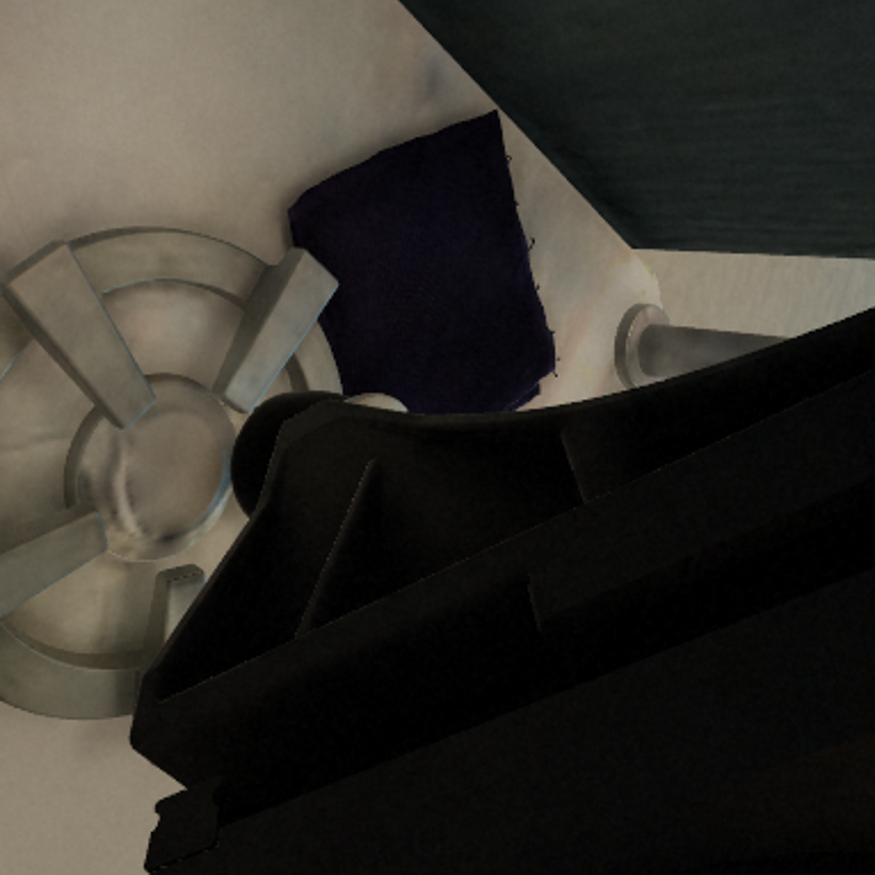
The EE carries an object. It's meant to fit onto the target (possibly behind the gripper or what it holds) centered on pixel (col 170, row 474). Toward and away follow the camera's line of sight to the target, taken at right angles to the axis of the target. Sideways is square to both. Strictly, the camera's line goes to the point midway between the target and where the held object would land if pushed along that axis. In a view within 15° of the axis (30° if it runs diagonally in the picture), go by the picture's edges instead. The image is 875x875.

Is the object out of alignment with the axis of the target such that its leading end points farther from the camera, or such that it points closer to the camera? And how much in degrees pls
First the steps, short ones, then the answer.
Leading end at (283, 456)
10 mm back along its center line: (315, 458)
If it were straight, that would be at (309, 465)
The difference has a component of 3.0 px farther from the camera
At about 3.51 px/mm, that's 3.0 / 3.51 = 0.9 mm
Its tail end leans asin(0.9 / 10) = 5° that way, so its leading end points closer to the camera
Answer: Closer, 5°
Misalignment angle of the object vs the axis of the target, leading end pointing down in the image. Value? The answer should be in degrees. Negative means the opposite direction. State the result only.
+11
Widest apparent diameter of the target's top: 140 px
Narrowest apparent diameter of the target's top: 113 px
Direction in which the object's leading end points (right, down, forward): [-0.73, 0.11, 0.67]
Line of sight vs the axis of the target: 32°
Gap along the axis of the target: 43.4 mm
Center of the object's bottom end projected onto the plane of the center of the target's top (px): (190, 421)
